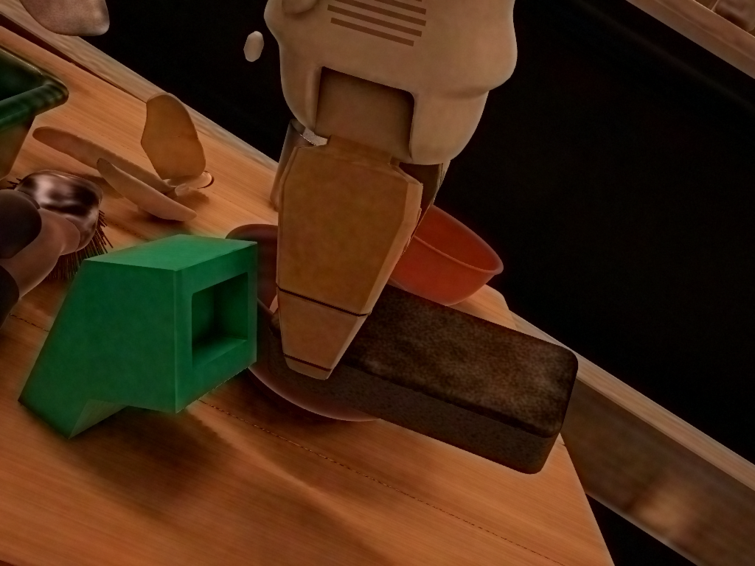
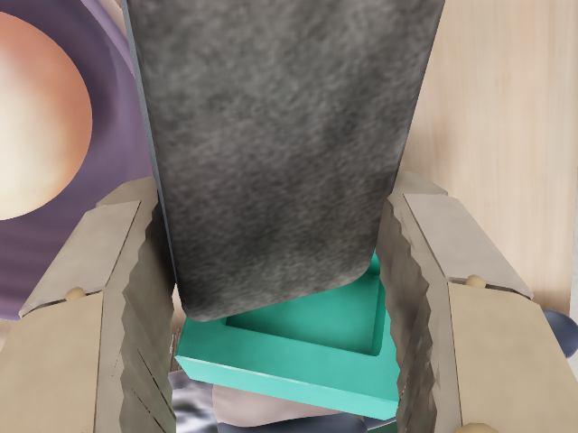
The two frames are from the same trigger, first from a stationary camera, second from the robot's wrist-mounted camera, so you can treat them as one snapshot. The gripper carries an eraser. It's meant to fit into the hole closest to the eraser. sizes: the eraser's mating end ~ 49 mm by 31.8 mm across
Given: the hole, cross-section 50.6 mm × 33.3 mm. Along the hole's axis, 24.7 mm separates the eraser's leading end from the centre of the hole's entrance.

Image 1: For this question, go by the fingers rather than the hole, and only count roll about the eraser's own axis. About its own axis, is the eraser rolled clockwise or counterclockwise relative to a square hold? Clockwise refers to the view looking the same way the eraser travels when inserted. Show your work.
Across its leading end, its midline runs from x=265, y=345 to x=307, y=282
Square in the fingers, that would run from x=266, y=334 to x=305, y=293
So it's rolled about 17° counterclockwise
Answer: counterclockwise
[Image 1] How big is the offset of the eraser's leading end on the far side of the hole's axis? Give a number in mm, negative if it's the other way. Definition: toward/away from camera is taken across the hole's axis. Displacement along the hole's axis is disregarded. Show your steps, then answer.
Image 1: leading end at x=287, y=312, hole at x=221, y=318
Image 2: leading end at x=262, y=258, hole at x=308, y=289
Let g be the gap along the axis, d the offset away from image 1's camera, and s the offset downward in image 1
s ≈ -6.4 mm
In image 1 it looks 28.1 mm out along the axis: 0.89 g + 0.46 d = 28.1
In image 2 it looks -14.5 mm across the axis (right is positive): -0.98 d + 0.2 s = -14.5
Solving: g = 24.6 mm, d = 13.5 mm
Answer: +13.5
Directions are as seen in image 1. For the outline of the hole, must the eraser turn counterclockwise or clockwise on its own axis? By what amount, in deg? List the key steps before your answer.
Across its leading end, its midline runs from x=265, y=345 to x=307, y=282
Matched to the hole, that would run from x=268, y=325 to x=303, y=301
So it's rolled about 29° counterclockwise
Answer: clockwise, 29°
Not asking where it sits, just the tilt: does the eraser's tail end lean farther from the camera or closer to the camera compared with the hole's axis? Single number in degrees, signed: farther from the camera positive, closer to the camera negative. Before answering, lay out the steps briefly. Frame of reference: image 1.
If it were straight, the eraser would be seen about 67° from end-on
It's seen about 74° from end-on
Its tail end leans 74 - 67 = 7° farther from the camera, so its leading end points closer to the camera
Answer: +7
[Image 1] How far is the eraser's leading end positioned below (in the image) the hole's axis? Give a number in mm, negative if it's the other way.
-6.4
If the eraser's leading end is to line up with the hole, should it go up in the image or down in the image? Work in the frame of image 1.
down
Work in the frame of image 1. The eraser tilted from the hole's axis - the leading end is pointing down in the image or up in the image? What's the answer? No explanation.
up
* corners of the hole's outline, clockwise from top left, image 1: x=191, y=294, x=248, y=271, x=247, y=339, x=192, y=371
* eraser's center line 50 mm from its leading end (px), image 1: x=390, y=351
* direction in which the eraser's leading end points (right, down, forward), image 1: [-0.93, -0.33, 0.18]
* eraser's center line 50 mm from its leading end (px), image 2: x=266, y=114
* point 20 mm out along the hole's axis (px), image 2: x=314, y=267
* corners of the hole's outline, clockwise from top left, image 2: x=243, y=227, x=391, y=257, x=380, y=357, x=218, y=323
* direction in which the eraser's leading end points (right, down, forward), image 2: [-0.05, 0.65, 0.76]
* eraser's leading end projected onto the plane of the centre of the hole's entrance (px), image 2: x=262, y=286
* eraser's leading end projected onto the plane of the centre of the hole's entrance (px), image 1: x=237, y=306
